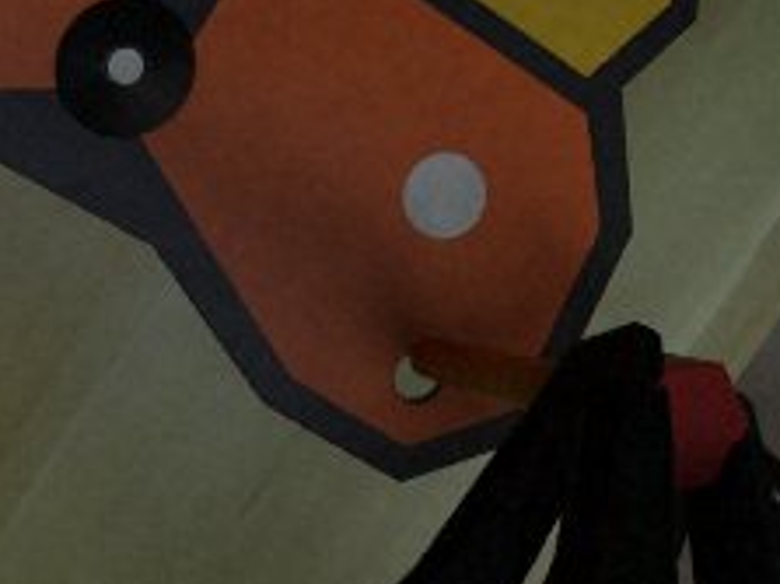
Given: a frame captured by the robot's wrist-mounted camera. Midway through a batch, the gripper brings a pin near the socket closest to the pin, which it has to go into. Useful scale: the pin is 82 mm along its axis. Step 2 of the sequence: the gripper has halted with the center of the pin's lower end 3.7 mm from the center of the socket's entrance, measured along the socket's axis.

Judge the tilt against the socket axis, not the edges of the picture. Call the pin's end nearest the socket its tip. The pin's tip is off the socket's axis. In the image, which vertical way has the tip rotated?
Down
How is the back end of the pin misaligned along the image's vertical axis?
Tilted up
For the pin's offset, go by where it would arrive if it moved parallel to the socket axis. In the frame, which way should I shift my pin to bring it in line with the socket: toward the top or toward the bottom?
bottom
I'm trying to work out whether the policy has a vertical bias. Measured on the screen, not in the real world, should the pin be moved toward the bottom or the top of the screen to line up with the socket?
Bottom
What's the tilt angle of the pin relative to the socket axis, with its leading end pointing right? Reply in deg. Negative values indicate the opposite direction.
-6
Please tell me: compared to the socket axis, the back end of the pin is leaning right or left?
right
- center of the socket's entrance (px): (418, 377)
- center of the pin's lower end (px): (426, 356)
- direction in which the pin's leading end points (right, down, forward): [-0.44, -0.13, 0.89]
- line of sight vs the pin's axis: 23°
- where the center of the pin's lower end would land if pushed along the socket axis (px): (421, 351)
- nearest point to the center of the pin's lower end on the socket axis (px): (424, 383)
